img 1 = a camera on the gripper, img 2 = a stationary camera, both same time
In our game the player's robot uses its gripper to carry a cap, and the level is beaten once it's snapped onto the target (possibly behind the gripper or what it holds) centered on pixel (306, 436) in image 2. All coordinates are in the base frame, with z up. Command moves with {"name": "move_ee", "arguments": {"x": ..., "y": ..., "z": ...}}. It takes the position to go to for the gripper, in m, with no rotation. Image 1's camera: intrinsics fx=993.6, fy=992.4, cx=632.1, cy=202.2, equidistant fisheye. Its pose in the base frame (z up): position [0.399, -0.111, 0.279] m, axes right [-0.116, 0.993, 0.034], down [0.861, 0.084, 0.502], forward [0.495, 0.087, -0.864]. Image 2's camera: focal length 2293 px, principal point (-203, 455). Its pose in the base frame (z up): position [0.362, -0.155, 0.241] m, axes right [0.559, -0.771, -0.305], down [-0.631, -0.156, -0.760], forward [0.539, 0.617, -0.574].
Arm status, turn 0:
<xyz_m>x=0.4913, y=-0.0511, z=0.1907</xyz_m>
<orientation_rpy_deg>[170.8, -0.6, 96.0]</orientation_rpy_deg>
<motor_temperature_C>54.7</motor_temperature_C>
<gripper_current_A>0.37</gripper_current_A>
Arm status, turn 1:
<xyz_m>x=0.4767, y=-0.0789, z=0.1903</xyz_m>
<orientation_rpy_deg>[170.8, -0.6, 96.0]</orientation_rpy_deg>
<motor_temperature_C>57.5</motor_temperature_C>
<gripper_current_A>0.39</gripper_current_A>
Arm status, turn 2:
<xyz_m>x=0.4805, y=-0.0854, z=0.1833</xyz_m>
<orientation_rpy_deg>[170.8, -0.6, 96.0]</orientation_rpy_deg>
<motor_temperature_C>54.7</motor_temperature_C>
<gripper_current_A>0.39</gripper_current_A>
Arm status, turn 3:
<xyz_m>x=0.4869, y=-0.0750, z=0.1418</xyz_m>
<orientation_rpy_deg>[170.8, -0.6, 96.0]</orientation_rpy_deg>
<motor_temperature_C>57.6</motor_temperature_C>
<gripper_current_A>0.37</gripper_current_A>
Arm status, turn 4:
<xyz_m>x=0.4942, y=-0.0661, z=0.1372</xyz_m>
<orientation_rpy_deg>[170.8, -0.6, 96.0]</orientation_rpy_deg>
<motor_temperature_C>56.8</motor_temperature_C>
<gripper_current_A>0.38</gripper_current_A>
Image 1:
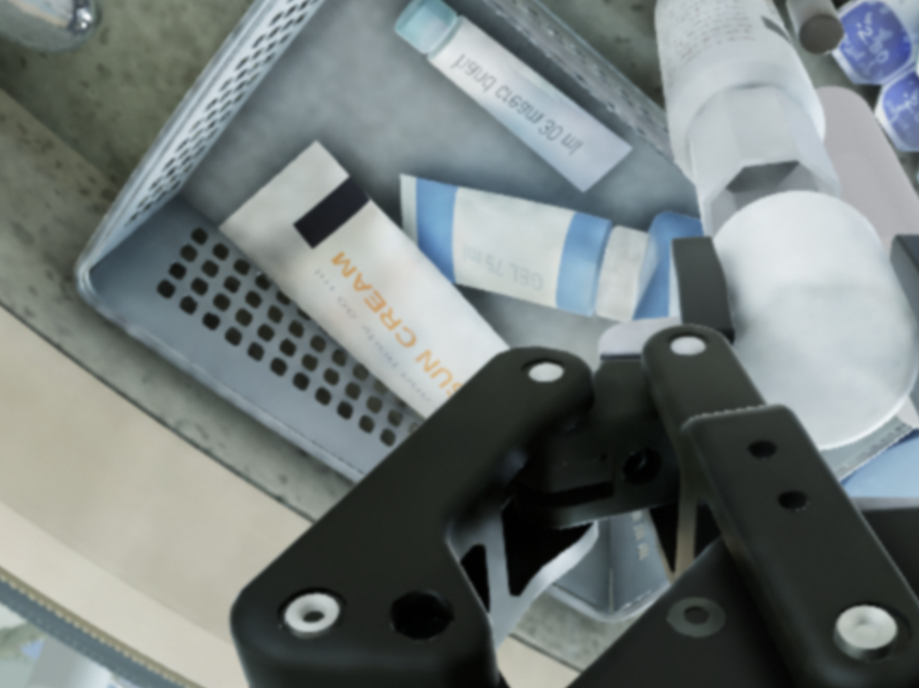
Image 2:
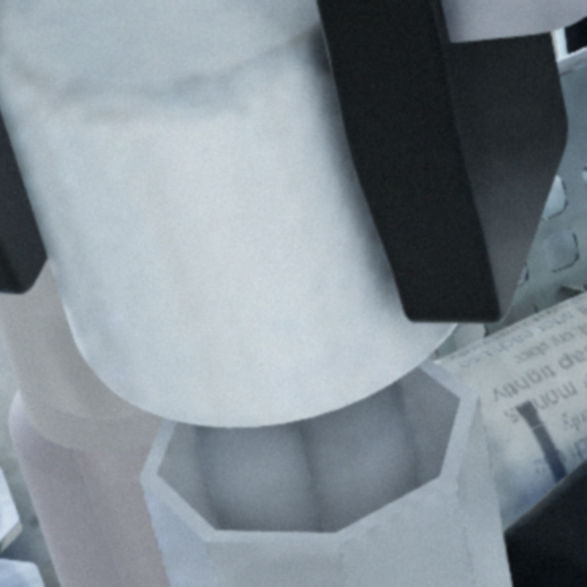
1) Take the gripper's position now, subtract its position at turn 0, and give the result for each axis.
x=0.0029, y=-0.0150, z=-0.0535

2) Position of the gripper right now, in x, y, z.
x=0.4942, y=-0.0661, z=0.1372

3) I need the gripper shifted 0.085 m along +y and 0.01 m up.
{"name": "move_ee", "arguments": {"x": 0.4942, "y": 0.0189, "z": 0.1472}}
